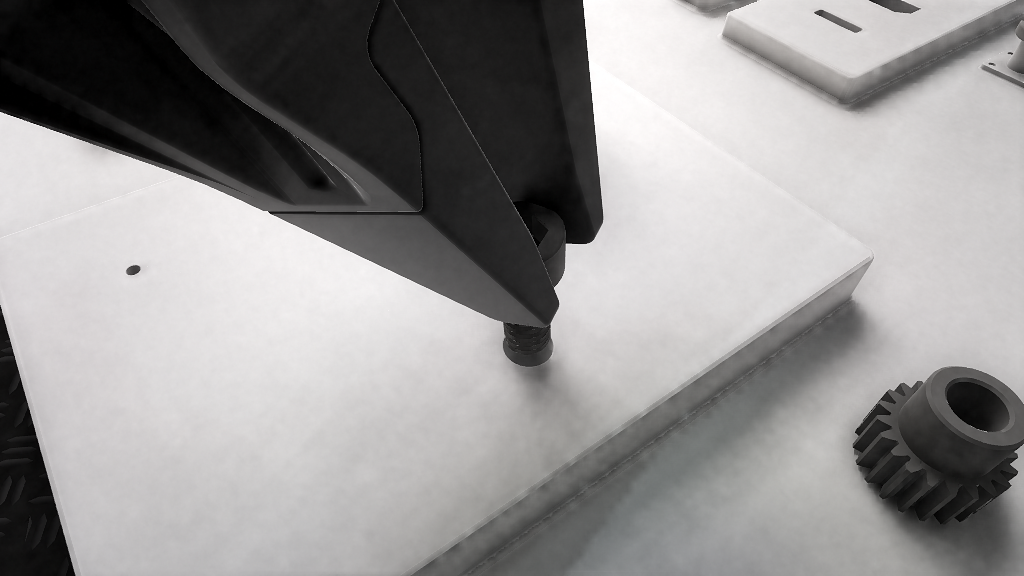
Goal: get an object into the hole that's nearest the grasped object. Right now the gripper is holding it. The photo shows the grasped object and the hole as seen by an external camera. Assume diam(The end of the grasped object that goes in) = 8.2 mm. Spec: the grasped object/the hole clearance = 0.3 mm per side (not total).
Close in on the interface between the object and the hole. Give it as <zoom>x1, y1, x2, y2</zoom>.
<zoom>470, 290, 580, 400</zoom>
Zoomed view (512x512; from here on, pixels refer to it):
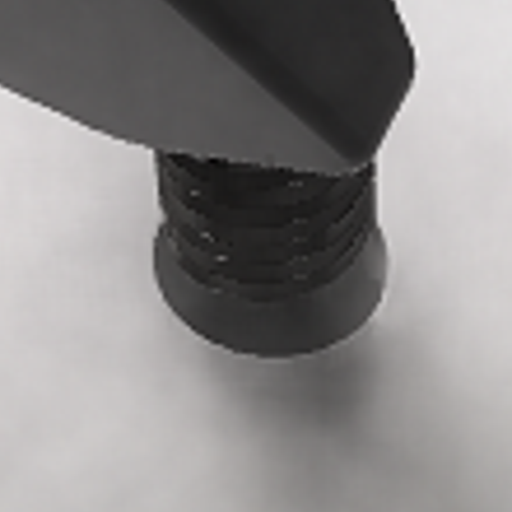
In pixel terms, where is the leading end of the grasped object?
[268, 213]
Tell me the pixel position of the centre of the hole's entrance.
[271, 257]
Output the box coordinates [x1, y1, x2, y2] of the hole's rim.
[156, 166, 387, 352]
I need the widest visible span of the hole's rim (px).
231
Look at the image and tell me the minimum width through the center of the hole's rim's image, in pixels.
185
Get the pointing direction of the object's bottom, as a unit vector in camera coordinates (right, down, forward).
[0.05, 0.58, 0.81]
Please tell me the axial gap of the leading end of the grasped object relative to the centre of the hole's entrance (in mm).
2.8
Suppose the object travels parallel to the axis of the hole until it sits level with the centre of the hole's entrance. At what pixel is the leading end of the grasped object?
[265, 257]
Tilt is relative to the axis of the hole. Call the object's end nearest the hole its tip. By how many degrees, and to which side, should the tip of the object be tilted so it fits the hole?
4.3° to the left
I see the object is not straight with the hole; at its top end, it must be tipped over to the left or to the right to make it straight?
It must be tipped to the right.
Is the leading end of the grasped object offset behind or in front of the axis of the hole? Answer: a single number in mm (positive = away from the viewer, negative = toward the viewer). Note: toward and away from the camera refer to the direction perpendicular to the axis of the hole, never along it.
0.0
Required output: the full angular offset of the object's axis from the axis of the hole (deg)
7.6
